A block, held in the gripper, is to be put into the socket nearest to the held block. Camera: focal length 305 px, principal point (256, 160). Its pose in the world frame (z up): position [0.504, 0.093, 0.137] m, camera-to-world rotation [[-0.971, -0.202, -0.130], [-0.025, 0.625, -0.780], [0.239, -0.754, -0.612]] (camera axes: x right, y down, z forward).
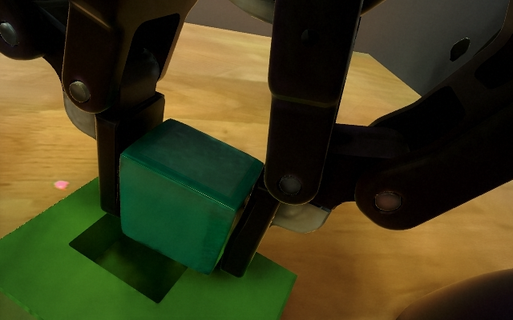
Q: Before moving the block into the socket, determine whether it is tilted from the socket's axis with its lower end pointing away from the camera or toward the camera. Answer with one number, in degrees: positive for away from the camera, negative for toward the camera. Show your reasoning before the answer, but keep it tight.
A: Lower end at (183, 228)
30 mm back along its center line: (198, 165)
If it were straight, that would be at (193, 164)
The difference has a component of 1.4 px toward the camera
At about 2.31 px/mm, that's 1.4 / 2.31 = 0.6 mm
Its rear end leans asin(0.6 / 30) = 1° that way, so its lower end points away from the camera
Answer: 1
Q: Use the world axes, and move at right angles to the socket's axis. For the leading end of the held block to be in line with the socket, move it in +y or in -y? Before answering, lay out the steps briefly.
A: Move right ≈ -12.9 mm, along [-0.98, -0.18, 0.00]
Move away from the camera ≈ -4.0 mm, along [0.18, -0.98, 0.00]
y: -12.9 × -0.18 + -4.0 × -0.98 = 6.2 mm
Answer: +y
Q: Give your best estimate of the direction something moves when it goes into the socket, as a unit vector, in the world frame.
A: [0.00, 0.00, -1.00]
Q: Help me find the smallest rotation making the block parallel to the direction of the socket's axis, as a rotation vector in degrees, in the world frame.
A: [1, 3, 0]
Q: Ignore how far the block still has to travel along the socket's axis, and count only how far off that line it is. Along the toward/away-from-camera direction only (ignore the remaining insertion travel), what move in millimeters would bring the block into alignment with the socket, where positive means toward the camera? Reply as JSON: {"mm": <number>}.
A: {"mm": 4.0}
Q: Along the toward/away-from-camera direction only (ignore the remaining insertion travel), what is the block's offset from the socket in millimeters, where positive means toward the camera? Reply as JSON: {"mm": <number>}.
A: {"mm": -4.0}
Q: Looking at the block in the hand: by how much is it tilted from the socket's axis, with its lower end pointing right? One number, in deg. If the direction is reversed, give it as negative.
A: -3
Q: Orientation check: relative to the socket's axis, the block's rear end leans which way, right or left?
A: right
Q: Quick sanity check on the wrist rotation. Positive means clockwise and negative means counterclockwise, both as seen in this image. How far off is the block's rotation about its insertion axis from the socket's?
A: -6°
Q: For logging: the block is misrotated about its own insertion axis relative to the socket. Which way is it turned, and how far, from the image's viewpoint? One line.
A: counterclockwise 6 degrees
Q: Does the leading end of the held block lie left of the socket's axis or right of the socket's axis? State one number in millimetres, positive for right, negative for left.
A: 12.9
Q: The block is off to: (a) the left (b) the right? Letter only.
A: b
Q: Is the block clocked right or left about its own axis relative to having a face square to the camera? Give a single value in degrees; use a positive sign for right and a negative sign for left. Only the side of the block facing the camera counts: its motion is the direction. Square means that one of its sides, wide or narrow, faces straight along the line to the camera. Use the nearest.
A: -20
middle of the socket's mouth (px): (142, 242)
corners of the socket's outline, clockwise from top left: (66, 244), (130, 194), (209, 240), (158, 305)
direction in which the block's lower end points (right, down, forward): [-0.29, 0.74, 0.61]
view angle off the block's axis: 36 degrees
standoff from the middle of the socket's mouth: 2.6 mm
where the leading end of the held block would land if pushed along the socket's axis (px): (183, 232)
